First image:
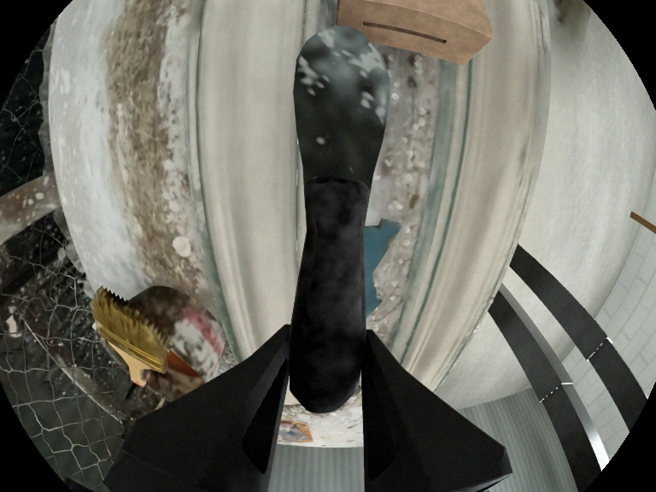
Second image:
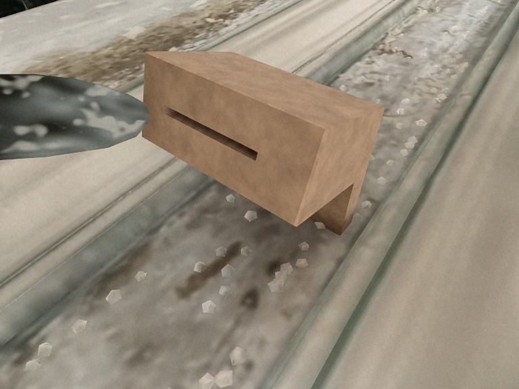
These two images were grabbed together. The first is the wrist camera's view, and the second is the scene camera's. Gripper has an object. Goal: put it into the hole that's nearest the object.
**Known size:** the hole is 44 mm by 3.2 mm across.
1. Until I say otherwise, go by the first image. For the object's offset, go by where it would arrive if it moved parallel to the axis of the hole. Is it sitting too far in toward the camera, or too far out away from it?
Too far in toward the camera
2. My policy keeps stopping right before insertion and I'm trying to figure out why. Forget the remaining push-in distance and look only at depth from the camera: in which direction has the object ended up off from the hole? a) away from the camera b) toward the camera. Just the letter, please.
b
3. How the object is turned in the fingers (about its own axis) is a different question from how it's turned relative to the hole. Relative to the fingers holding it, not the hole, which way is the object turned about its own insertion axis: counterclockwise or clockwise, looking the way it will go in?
Clockwise
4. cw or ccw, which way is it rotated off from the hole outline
cw
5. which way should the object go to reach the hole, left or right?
right
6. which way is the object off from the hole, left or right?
left
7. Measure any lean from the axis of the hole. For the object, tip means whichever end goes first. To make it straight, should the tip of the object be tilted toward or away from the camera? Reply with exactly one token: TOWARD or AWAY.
TOWARD
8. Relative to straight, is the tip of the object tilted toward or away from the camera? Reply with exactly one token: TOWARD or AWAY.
AWAY
